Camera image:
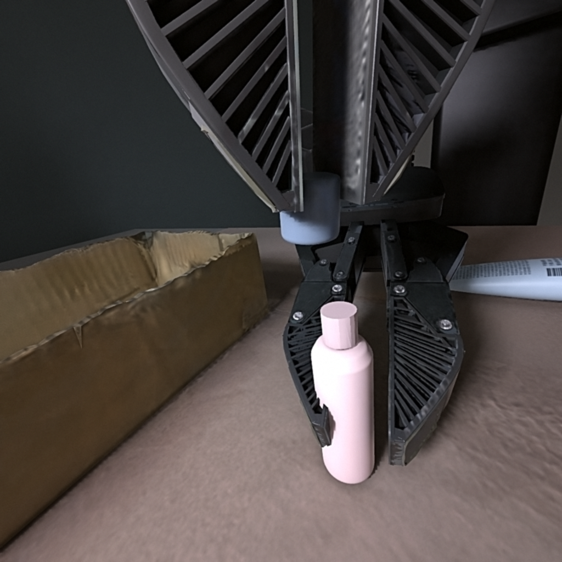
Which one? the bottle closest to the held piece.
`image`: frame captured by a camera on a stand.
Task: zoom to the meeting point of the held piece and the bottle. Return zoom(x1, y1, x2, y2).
zoom(220, 110, 460, 350)
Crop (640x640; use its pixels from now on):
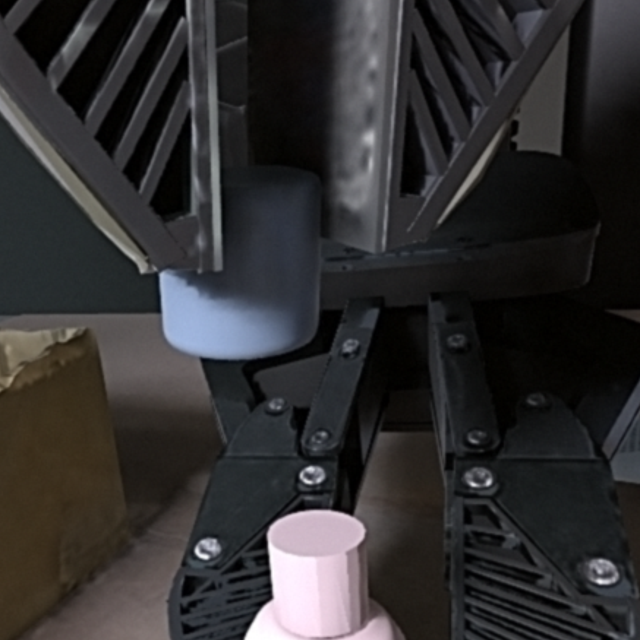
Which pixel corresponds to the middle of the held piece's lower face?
[240, 335]
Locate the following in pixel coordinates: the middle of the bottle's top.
[315, 531]
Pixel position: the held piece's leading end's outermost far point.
[241, 311]
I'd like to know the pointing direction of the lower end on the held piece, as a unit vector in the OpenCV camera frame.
[0.07, 0.87, 0.48]
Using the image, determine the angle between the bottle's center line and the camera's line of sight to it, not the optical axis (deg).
61 degrees
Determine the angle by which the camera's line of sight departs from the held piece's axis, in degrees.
70 degrees
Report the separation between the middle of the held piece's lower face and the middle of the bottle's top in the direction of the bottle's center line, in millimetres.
26.2 mm
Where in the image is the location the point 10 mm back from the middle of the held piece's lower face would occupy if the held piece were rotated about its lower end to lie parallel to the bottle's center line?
[230, 232]
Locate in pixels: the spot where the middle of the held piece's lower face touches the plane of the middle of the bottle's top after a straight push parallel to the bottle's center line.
[262, 560]
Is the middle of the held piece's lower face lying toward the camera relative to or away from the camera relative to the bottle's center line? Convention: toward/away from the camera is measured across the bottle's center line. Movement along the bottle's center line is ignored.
Toward
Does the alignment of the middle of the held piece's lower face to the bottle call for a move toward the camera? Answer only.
No
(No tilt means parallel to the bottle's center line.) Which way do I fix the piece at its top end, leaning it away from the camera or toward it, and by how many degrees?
Away from the camera, 6°
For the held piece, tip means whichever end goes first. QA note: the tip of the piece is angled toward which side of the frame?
Left
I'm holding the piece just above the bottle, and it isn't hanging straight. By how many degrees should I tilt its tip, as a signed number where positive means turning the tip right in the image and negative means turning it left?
4°
